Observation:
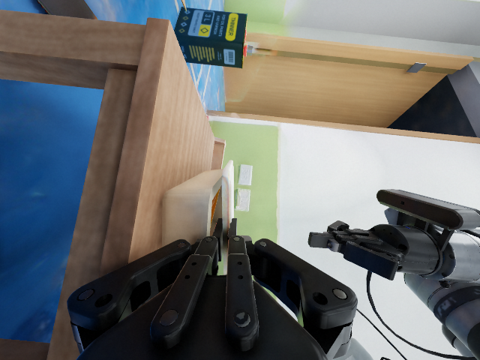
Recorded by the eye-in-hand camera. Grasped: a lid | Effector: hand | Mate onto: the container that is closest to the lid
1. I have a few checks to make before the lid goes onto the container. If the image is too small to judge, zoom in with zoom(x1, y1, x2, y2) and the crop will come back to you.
zoom(100, 90, 360, 350)
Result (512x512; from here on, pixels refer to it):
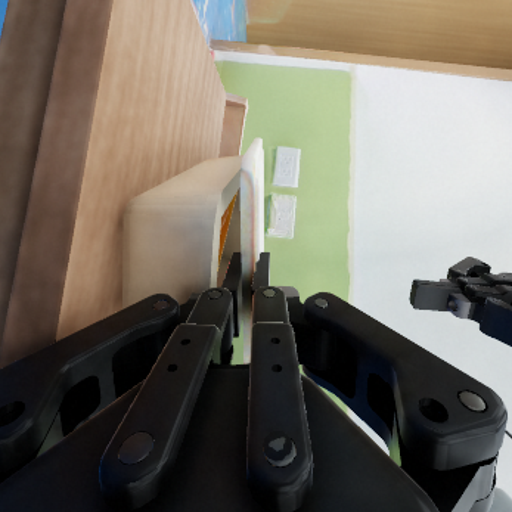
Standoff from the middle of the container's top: 9 mm
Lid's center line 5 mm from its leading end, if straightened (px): (258, 227)
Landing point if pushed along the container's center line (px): (240, 225)
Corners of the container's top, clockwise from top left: (253, 152), (243, 265), (199, 443), (215, 196)

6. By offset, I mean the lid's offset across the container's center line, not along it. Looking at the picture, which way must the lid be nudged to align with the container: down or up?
Down

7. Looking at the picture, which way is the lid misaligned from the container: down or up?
Up
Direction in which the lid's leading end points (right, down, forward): [-1.00, 0.00, -0.03]
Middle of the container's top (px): (236, 246)

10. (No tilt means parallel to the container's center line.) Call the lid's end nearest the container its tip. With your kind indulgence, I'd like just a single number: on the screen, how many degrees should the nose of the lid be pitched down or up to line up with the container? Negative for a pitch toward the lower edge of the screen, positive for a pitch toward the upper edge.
+6°

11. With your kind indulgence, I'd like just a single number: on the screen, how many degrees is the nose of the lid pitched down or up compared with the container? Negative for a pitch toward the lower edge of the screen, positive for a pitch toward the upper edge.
-6°
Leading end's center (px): (252, 226)

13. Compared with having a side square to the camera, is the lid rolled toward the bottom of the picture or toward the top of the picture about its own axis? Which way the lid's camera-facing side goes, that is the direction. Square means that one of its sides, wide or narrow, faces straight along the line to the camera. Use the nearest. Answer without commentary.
Down
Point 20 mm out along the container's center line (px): (265, 249)
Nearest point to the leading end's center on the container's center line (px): (249, 247)
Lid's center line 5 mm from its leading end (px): (259, 226)
